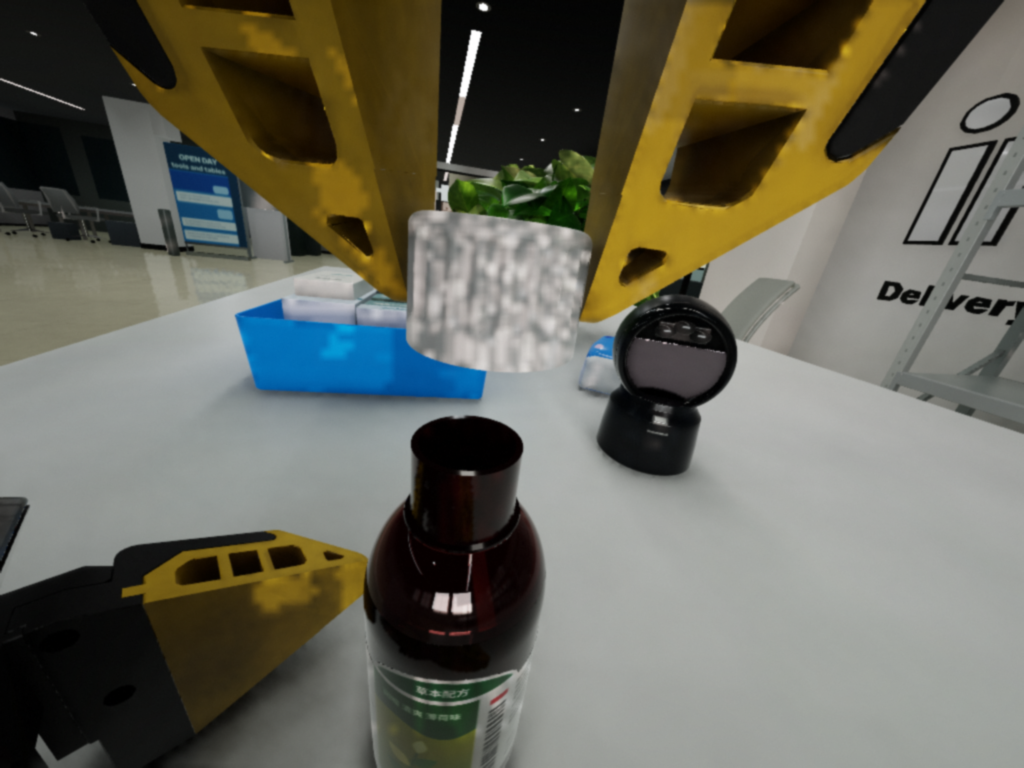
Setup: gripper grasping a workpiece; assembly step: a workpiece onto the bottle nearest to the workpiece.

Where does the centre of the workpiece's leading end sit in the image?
[491, 342]
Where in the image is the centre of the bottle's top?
[468, 441]
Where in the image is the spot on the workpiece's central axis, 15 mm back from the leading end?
[500, 255]
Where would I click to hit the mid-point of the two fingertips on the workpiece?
[497, 305]
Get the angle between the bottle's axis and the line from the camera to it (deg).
58.3
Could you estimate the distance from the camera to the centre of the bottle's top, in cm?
8.1 cm
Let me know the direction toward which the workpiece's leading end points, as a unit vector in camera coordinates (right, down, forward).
[-0.12, 0.92, 0.38]
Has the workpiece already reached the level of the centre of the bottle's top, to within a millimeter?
no
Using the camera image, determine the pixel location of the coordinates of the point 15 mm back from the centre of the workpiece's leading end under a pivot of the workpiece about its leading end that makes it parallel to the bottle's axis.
[499, 255]
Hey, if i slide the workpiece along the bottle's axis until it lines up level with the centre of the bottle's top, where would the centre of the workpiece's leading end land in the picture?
[480, 462]
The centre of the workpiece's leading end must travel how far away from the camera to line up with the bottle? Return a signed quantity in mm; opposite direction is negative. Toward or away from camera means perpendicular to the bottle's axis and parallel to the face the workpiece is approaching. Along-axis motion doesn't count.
8.0
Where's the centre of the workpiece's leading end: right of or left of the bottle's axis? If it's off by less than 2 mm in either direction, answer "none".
right
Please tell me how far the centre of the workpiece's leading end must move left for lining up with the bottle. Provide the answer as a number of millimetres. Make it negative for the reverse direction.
3.0
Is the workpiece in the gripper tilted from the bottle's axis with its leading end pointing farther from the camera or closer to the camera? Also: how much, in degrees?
0.6° farther
